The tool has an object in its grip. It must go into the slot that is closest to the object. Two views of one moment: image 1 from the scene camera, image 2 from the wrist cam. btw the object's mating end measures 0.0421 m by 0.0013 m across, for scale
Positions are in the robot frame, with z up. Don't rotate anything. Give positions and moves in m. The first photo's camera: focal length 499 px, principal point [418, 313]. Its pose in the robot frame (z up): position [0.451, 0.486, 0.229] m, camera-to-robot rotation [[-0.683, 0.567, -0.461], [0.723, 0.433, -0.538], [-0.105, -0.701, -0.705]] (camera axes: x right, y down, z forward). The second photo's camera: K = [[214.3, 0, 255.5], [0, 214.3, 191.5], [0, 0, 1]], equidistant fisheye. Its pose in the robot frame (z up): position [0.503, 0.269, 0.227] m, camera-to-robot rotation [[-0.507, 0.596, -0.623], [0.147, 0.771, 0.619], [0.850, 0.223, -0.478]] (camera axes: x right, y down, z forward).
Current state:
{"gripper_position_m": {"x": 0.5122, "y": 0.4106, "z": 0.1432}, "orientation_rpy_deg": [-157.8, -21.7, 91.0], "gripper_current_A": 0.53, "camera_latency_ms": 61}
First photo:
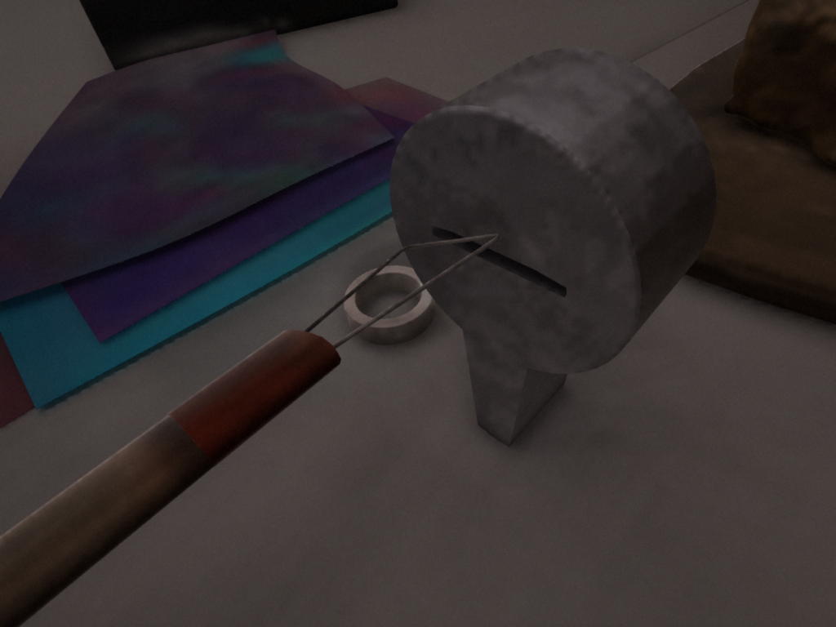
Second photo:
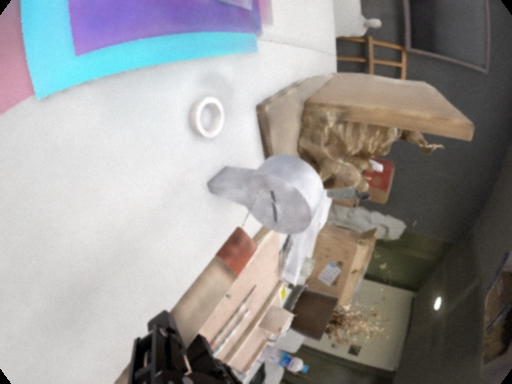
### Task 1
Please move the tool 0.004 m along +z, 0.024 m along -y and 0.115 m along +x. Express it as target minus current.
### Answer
{"x": 0.1150, "y": -0.0240, "z": 0.0040}

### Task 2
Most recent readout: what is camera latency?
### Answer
61 ms
